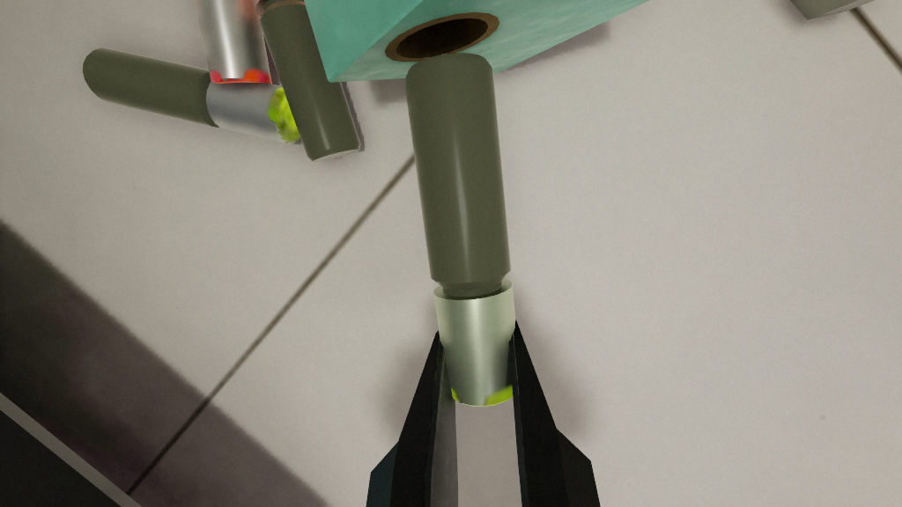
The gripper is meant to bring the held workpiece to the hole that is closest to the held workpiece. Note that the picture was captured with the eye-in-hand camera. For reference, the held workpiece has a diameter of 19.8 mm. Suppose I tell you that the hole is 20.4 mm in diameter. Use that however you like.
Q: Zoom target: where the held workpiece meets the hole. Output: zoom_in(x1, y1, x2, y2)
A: zoom_in(290, 0, 770, 480)
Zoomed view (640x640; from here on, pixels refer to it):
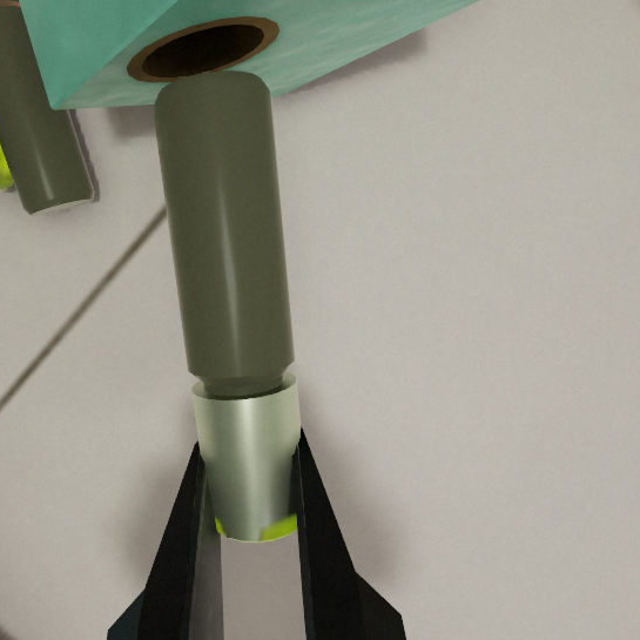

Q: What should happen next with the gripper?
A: Tilt the held workpiece's rear end 6° right and 4° away from the camera, pivoting on its leading end. Then slide it straight in.
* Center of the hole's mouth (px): (202, 53)
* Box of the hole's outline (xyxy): [142, 24, 263, 77]
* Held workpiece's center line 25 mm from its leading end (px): (227, 242)
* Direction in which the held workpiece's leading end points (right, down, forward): [-0.12, -0.98, -0.18]
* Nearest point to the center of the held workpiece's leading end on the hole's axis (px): (210, 91)
